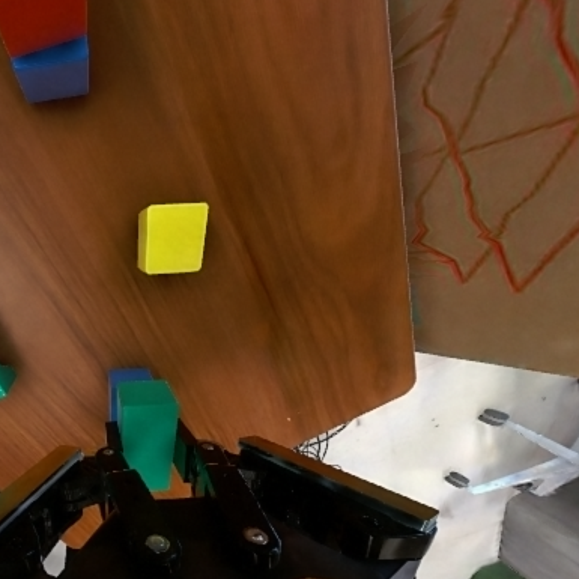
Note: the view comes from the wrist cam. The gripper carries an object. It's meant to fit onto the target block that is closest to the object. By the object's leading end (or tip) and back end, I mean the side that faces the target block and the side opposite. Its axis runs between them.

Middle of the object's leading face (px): (139, 423)
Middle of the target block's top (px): (132, 426)
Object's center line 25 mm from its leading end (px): (146, 448)
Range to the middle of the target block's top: 19.0 cm
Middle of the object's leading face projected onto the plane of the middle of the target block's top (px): (137, 415)
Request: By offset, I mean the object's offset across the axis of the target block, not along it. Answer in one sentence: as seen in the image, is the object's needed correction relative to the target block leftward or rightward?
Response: Its needed correction is leftward.
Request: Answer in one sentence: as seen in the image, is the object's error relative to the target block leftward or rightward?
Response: Its error is rightward.
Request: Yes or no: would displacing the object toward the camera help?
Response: No
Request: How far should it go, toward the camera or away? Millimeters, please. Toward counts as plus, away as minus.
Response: -8 mm
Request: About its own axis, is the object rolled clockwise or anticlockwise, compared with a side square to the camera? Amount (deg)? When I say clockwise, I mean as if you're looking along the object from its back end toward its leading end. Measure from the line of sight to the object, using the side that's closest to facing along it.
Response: Clockwise, 14.0 deg
